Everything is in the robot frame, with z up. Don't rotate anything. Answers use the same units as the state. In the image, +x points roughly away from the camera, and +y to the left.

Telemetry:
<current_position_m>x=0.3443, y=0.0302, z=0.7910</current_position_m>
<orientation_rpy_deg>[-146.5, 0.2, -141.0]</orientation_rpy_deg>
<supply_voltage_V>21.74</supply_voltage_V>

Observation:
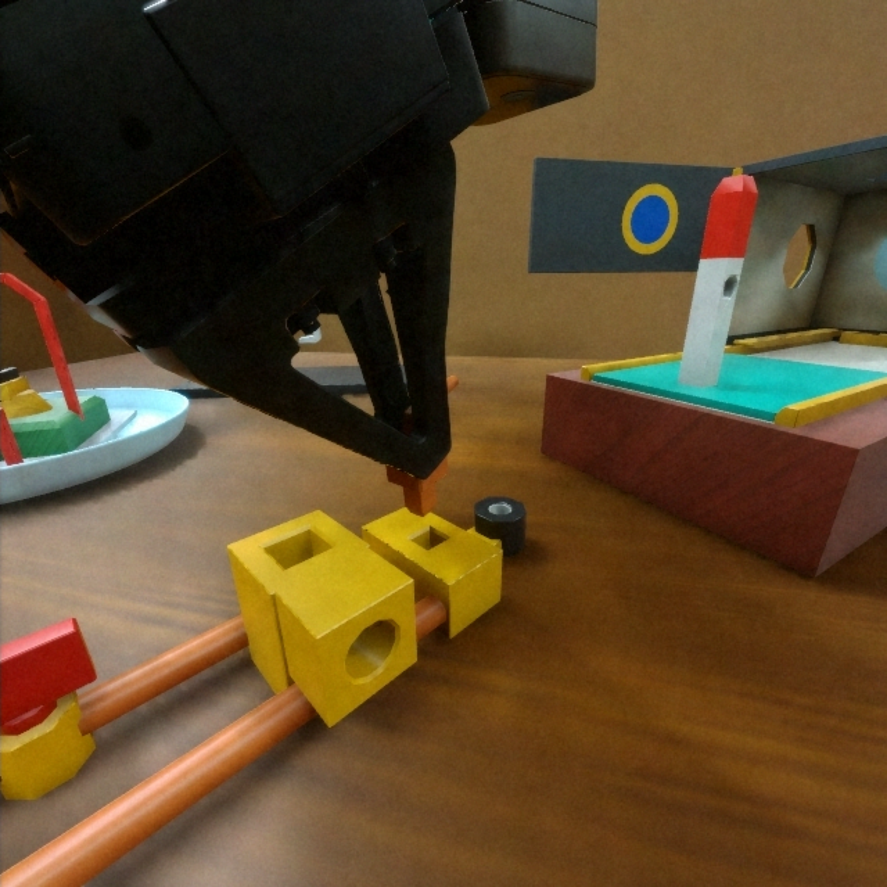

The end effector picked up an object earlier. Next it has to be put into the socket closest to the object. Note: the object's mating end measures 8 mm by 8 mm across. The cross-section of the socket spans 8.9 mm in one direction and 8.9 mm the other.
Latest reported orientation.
[-146.5, 0.2, -141.0]
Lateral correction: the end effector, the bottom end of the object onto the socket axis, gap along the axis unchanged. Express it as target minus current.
x=-0.0069, y=-0.0020, z=0.0000
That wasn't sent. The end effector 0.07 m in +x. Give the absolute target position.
x=0.4143, y=0.0302, z=0.7910
